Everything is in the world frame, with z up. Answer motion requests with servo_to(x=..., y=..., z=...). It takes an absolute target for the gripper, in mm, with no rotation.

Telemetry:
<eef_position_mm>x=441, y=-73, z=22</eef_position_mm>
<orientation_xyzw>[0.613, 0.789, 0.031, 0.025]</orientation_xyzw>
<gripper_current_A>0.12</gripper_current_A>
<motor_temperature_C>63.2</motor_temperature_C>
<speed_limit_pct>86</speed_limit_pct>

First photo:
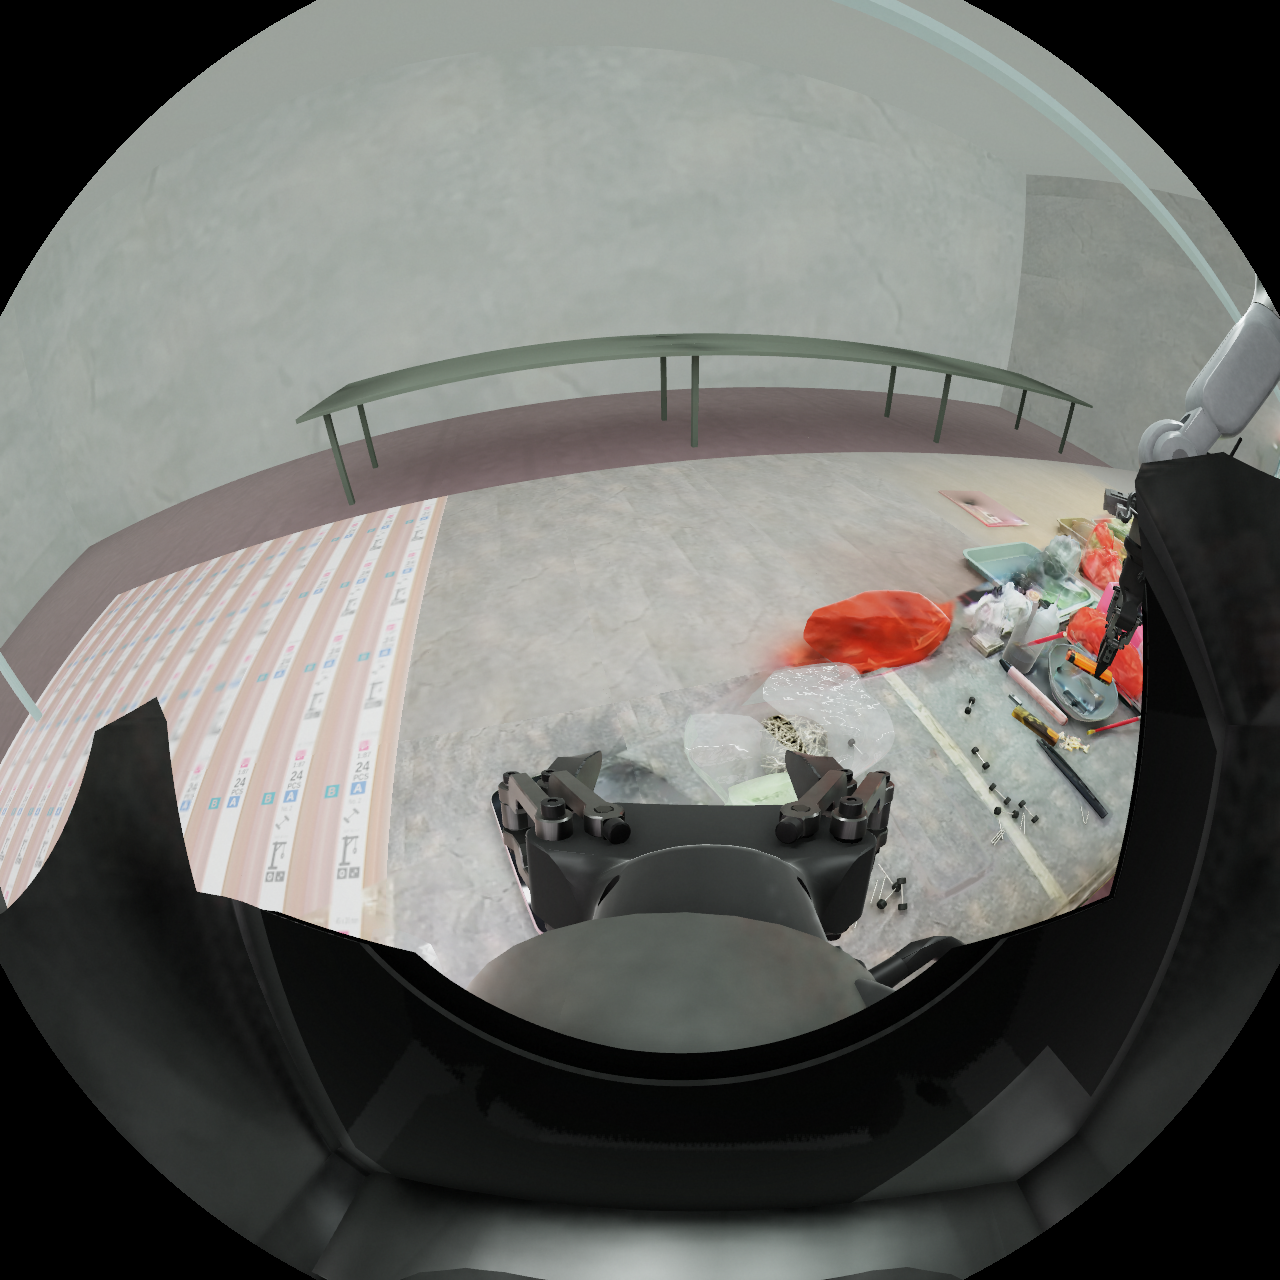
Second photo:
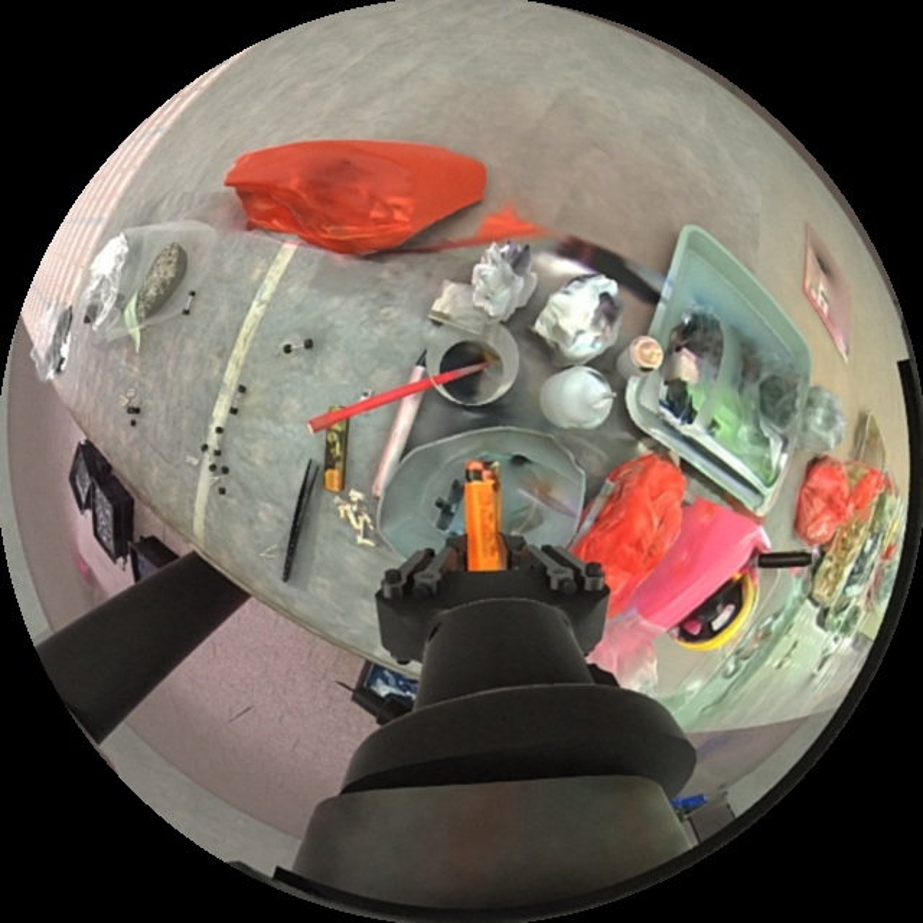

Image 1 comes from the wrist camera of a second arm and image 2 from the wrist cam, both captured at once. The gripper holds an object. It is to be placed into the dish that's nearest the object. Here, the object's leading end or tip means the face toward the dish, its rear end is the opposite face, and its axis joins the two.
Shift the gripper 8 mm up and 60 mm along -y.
servo_to(x=441, y=-133, z=30)
